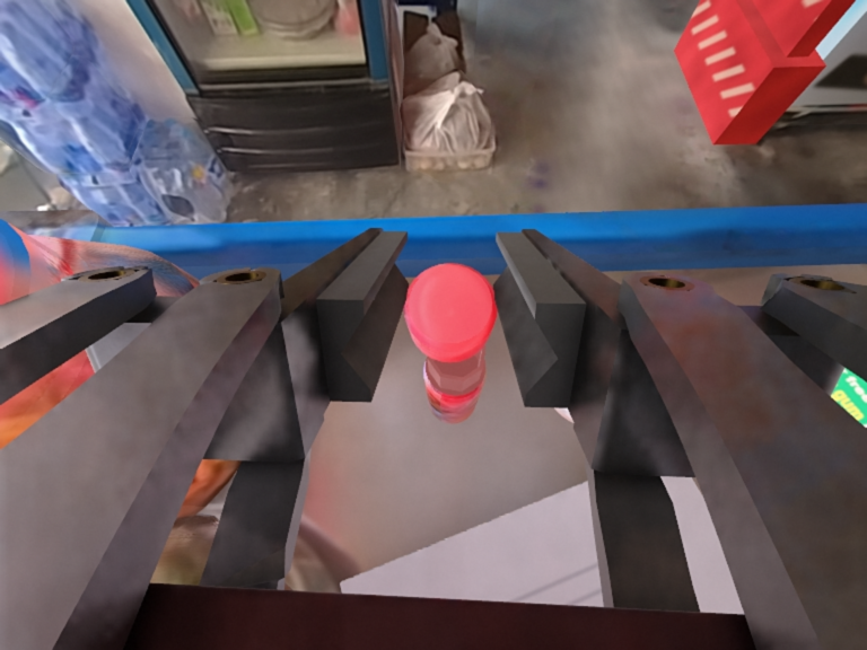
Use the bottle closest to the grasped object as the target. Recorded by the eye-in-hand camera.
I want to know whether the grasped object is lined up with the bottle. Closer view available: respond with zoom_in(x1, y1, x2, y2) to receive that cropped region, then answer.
zoom_in(360, 270, 510, 420)
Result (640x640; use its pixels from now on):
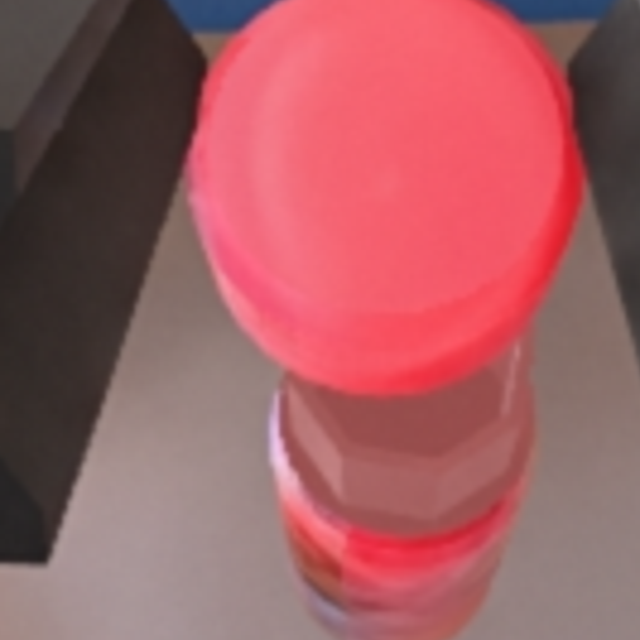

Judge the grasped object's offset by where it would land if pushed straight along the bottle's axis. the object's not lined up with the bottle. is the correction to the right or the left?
to the right

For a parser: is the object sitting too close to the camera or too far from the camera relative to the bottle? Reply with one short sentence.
It is too far from the camera.

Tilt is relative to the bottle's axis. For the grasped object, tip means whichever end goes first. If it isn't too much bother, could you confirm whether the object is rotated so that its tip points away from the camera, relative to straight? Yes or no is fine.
Yes
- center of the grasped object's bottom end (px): (383, 222)
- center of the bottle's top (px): (412, 352)
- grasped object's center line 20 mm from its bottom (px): (385, 138)
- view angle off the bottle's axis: 19.4°
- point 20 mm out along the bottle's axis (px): (420, 271)
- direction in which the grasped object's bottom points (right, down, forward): [0.03, 0.28, 0.96]
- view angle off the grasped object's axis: 17.0°
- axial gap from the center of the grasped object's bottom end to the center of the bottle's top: 21.0 mm
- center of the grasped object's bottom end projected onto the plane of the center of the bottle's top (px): (379, 312)
